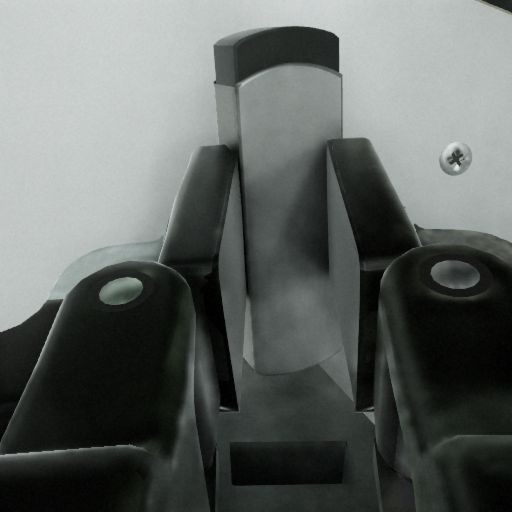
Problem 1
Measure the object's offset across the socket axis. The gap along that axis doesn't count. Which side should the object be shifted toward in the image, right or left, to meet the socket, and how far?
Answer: Right, 1.5 mm
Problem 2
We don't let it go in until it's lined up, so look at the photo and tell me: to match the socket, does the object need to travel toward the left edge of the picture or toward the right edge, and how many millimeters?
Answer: Toward the right edge, 1.5 mm
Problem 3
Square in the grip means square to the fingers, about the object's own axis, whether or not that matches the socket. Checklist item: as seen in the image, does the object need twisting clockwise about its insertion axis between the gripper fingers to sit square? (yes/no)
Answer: Yes
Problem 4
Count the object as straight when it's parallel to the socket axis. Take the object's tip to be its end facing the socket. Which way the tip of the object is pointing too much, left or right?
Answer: It points too much to the right.
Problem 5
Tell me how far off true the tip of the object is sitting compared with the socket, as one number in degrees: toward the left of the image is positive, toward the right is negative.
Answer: -5°
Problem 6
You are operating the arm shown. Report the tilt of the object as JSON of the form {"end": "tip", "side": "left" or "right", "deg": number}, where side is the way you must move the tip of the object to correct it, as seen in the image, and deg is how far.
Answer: {"end": "tip", "side": "left", "deg": 5}
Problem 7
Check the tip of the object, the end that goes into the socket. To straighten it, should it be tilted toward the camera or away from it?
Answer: Toward the camera
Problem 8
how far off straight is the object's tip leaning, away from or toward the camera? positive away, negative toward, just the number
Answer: +4°
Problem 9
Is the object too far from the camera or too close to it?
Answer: Too far from the camera, by 21.9 mm.
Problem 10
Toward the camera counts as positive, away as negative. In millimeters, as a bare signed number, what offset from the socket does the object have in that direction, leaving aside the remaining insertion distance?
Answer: -21.9
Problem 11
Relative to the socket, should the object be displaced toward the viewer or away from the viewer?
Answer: Toward the viewer
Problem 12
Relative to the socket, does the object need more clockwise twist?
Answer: Yes.
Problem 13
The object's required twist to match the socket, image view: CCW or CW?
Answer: CW
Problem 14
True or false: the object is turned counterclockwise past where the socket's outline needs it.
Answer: True
